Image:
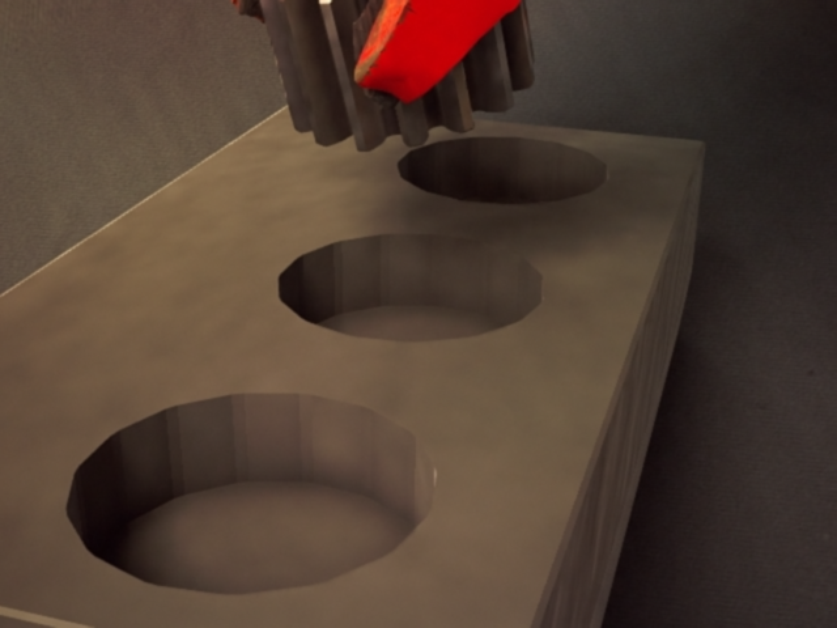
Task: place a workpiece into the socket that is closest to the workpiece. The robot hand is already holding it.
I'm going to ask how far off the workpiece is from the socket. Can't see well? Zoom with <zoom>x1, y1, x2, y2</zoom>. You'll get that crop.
<zoom>250, 0, 700, 450</zoom>
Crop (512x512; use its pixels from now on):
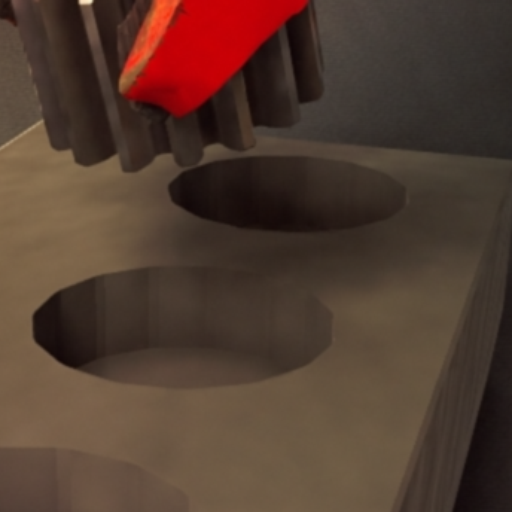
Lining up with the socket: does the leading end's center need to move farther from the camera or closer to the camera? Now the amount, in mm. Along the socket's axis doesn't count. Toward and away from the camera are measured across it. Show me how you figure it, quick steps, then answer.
Leading end at (186, 104), socket at (184, 321)
Gap along the axis ≈ 32.0 mm
Pushed straight in, it lands at (184, 302)
Its miss has a component of 18.3 px farther from the camera
Scale that way ≈ 2.52 px/mm
Offset = 18.3 / 2.52 = 7.3 mm
Answer: 7.3 mm closer
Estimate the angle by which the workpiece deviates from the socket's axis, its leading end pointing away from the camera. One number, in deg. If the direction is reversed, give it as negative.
9
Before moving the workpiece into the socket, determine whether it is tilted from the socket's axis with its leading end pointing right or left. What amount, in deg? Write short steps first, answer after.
Leading end at (186, 104)
10 mm back along its center line: (172, 42)
If it were straight, that would be at (186, 37)
The difference has a component of 14.2 px left
At about 6.86 px/mm, that's 14.2 / 6.86 = 2.1 mm
Its rear end leans asin(2.1 / 10) = 12° that way, so its leading end points right
Answer: 12° right
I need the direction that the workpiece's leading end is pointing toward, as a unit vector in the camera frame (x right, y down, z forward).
[0.20, 0.81, 0.55]
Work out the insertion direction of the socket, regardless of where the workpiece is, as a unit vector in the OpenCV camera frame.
[-0.01, 0.91, 0.42]
